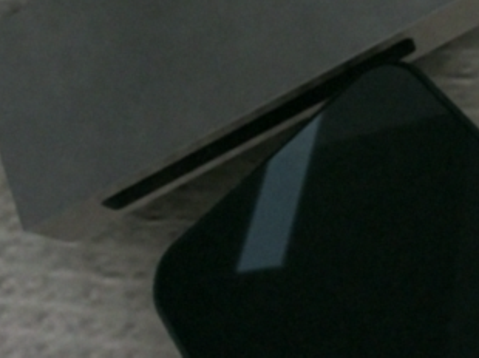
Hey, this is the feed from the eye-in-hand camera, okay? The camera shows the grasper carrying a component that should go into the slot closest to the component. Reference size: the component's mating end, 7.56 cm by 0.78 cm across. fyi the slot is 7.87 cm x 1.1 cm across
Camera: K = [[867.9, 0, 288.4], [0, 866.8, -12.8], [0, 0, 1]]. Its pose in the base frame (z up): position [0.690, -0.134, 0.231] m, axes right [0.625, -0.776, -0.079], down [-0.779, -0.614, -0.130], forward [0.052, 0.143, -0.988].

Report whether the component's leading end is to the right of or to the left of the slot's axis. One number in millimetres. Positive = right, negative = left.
-1.7
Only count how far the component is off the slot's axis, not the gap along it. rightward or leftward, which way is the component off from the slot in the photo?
leftward
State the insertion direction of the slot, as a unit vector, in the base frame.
[0.38, 0.87, -0.30]
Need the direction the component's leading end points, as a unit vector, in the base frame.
[0.15, 0.88, -0.44]
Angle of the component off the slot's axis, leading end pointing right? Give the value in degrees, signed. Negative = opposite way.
-11
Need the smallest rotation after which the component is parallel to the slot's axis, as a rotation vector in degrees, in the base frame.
[7, -7, -12]
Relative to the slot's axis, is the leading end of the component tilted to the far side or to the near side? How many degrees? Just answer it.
11° to the far side
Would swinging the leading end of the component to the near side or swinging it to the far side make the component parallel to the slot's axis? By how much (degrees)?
11° to the near side
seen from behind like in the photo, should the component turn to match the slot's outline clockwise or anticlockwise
clockwise
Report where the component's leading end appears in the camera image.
[268, 161]
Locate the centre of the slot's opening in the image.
[260, 125]
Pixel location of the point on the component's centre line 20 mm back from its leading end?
[321, 230]
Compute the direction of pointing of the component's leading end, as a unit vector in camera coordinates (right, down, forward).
[-0.56, -0.60, 0.57]
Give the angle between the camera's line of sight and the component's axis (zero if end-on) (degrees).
63
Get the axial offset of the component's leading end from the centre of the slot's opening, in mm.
8.8
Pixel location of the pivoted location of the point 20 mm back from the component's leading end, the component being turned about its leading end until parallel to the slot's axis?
[307, 245]
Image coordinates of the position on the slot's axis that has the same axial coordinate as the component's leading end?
[276, 159]
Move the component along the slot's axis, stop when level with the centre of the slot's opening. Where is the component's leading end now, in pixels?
[252, 126]
